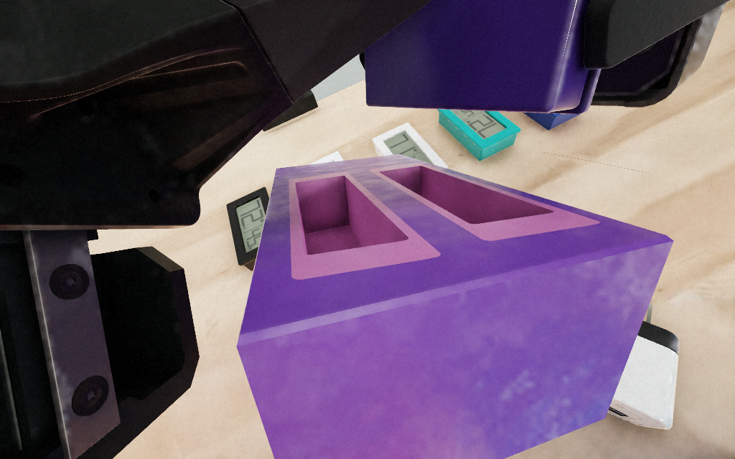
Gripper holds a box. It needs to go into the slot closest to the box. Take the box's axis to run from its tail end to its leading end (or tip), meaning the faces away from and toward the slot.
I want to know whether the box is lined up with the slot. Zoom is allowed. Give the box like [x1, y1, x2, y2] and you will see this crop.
[320, 0, 700, 380]
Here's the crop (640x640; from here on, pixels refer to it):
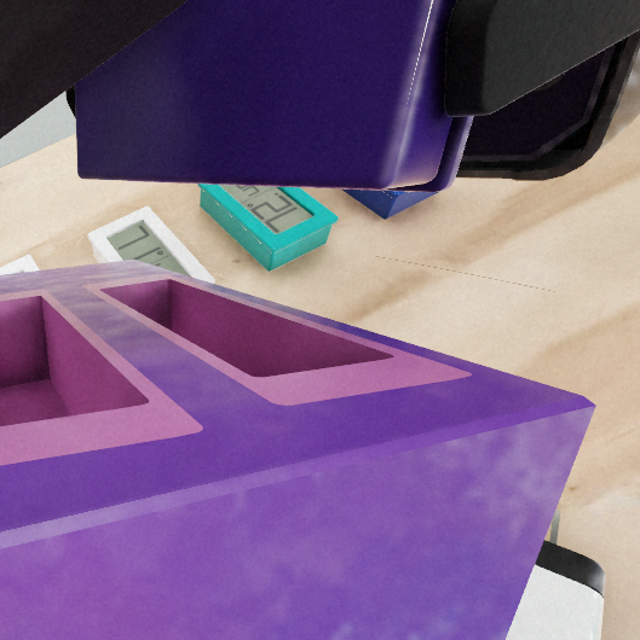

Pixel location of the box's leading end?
(217, 187)

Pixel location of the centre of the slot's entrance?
(198, 311)

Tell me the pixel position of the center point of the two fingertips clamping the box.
(201, 94)

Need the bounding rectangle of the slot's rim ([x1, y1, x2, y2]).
[96, 279, 397, 382]

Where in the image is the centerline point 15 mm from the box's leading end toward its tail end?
(228, 72)

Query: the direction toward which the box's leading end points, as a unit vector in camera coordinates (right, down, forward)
[0.03, 0.89, 0.45]

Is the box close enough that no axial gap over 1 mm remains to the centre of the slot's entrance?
No

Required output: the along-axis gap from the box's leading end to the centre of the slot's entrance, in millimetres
19.1 mm

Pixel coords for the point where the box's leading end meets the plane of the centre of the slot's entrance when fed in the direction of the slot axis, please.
(213, 308)

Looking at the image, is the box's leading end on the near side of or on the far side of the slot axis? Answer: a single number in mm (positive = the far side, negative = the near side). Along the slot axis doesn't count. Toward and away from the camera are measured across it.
2.3

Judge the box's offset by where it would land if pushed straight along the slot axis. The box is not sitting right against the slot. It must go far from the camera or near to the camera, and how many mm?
Near to the camera, by 2.3 mm.

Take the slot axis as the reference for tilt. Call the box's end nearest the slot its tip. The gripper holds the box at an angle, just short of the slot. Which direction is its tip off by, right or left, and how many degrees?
Left, 3 degrees

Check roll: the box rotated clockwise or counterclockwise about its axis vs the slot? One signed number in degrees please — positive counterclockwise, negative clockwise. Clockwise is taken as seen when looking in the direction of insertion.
20

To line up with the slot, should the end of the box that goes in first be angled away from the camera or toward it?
toward

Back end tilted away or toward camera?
toward
